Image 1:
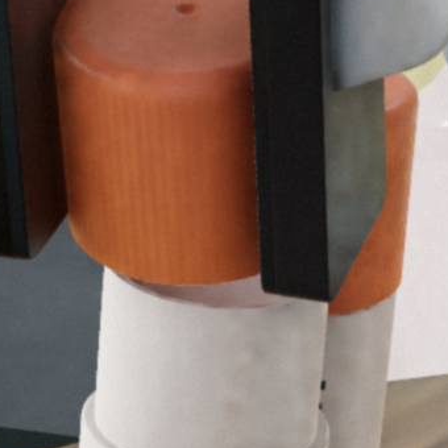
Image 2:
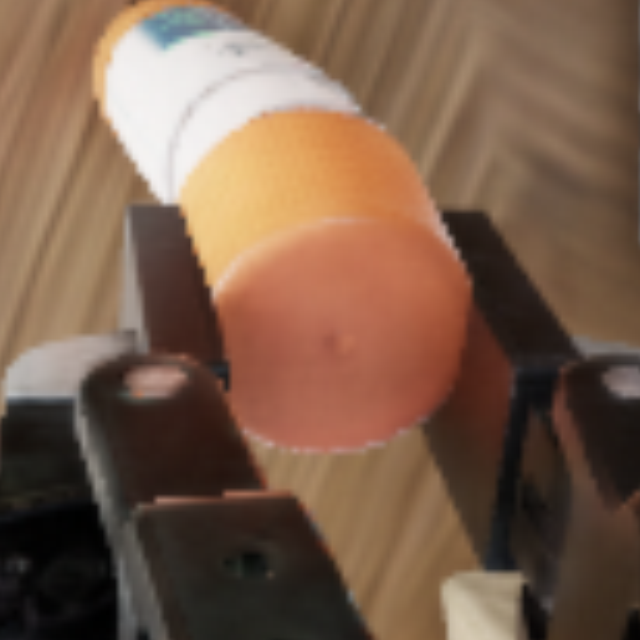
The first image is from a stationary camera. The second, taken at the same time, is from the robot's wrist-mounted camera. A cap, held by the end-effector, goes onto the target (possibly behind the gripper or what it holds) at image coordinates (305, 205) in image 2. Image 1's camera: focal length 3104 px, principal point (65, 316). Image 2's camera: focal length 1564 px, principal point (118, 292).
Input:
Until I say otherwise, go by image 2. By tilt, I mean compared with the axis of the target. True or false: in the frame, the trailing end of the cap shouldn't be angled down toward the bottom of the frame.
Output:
True
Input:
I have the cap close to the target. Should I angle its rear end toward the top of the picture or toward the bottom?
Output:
Top
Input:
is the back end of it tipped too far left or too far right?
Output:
left
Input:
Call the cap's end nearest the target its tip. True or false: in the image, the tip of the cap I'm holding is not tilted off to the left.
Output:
True
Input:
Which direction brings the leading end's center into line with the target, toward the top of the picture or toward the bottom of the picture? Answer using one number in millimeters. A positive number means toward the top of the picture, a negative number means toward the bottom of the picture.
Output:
+0.9
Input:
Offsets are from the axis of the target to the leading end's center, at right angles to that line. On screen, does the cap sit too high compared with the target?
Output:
No
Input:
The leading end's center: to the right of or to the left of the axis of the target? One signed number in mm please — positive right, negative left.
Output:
-2.2
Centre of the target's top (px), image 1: (218, 259)
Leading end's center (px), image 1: (199, 208)
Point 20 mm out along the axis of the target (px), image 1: (232, 82)
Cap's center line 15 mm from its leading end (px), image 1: (191, 88)
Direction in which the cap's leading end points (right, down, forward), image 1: [0.08, 0.80, 0.60]
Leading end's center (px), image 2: (298, 225)
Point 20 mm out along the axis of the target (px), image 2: (352, 249)
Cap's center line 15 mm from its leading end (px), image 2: (321, 294)
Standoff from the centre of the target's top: 5.7 mm
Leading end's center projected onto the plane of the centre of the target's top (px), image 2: (286, 213)
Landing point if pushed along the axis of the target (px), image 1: (196, 258)
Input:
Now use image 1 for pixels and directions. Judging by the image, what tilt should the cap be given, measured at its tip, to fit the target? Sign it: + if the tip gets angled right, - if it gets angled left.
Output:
-7°
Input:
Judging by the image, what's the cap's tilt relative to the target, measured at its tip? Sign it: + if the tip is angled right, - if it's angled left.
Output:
7°
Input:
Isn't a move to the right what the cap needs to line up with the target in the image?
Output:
Yes
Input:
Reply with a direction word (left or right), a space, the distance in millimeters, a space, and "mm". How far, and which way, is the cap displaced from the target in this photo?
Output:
left 2.3 mm
